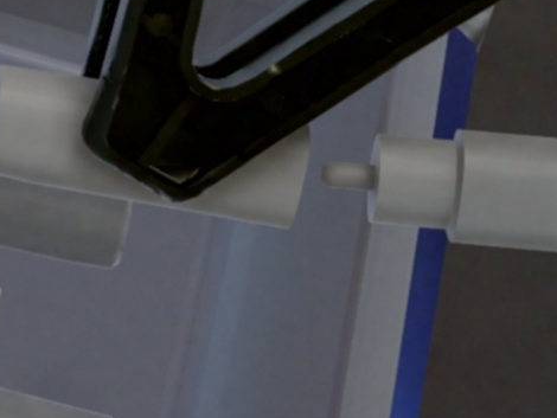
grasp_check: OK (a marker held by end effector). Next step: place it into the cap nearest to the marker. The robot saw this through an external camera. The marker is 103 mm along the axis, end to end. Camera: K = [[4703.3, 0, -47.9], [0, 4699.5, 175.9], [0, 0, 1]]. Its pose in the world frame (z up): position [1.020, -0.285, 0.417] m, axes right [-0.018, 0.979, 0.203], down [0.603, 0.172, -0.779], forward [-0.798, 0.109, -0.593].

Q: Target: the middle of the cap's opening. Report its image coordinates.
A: [295, 172]
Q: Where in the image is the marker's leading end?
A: [320, 173]
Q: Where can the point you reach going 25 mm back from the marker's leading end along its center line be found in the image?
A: [534, 192]
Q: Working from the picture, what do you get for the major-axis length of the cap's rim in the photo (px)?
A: 94 px
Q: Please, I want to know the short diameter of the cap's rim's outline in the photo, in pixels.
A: 17 px
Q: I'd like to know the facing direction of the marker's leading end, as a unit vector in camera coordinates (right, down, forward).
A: [-1.00, -0.09, -0.03]
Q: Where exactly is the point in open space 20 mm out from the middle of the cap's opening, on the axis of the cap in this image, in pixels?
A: [462, 202]
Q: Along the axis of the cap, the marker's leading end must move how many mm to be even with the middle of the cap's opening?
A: 2.9 mm
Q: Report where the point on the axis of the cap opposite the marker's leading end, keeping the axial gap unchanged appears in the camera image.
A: [319, 177]
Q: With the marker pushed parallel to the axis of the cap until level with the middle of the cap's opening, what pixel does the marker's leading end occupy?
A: [296, 169]
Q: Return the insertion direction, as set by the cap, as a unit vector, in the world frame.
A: [0.00, -1.00, 0.00]
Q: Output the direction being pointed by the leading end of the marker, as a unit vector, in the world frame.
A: [-0.01, -0.99, -0.11]
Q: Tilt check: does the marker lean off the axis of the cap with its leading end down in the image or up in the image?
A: Down
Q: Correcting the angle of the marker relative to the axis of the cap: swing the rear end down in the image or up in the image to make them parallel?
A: Down
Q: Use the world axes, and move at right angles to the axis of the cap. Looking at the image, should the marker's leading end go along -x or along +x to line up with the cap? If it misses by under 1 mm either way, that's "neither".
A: neither
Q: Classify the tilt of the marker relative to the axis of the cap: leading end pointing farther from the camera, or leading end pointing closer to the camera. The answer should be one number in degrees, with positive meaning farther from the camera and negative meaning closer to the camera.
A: 5
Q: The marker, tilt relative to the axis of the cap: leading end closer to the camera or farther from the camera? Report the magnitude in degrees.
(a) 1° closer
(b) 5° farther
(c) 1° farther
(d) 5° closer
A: b
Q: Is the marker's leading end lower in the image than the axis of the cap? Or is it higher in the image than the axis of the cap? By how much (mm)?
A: Higher, 0.4 mm
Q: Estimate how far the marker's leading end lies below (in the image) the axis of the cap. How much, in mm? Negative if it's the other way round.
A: -0.4
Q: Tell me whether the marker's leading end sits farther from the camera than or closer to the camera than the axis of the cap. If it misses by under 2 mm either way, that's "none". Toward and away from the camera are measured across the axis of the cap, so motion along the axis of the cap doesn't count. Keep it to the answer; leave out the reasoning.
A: none
